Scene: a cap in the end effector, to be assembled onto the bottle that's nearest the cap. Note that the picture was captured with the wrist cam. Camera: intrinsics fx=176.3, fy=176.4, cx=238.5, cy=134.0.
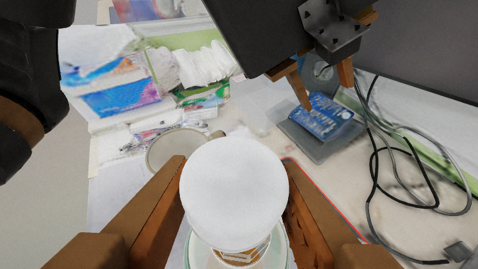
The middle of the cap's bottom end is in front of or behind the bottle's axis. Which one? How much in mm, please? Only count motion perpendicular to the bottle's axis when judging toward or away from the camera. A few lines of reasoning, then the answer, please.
Leading end at (232, 198), bottle at (240, 221)
Gap along the axis ≈ 15.6 mm
Pushed straight on, it lands at (232, 214)
Its miss has a component of 6.4 px away from the viewer
Scale that way ≈ 2.69 px/mm
Offset = 6.4 / 2.69 = 2.4 mm
So: behind, 2.4 mm
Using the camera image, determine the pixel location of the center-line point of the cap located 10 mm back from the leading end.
(234, 185)
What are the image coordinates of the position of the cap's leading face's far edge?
(236, 159)
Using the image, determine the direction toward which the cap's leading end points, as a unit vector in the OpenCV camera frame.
[-0.07, 0.65, 0.75]
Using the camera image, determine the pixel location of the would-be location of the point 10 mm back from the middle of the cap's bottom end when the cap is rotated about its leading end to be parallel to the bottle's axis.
(233, 184)
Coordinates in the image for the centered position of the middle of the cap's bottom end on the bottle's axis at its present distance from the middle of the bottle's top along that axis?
(242, 206)
